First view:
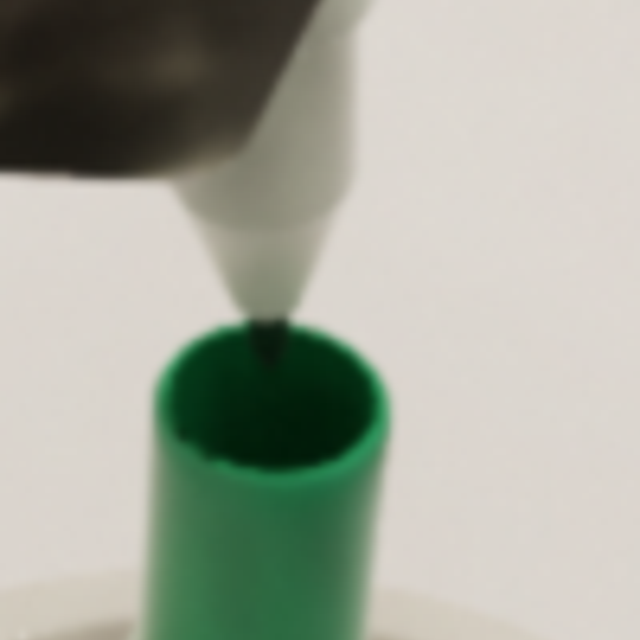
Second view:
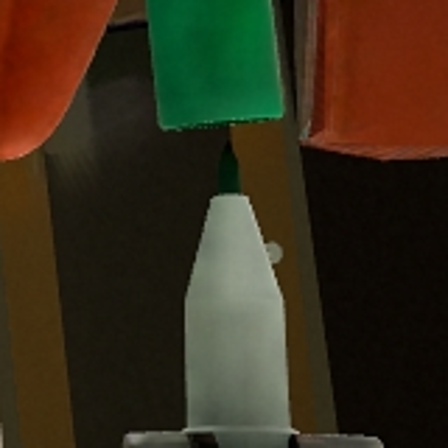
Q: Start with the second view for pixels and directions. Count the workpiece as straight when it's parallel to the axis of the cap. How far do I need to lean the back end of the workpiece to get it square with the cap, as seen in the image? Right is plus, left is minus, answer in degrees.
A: 4°
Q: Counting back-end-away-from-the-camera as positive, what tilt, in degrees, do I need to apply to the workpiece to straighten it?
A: 8 degrees
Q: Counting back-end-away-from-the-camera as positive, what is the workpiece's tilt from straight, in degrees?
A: -8 degrees
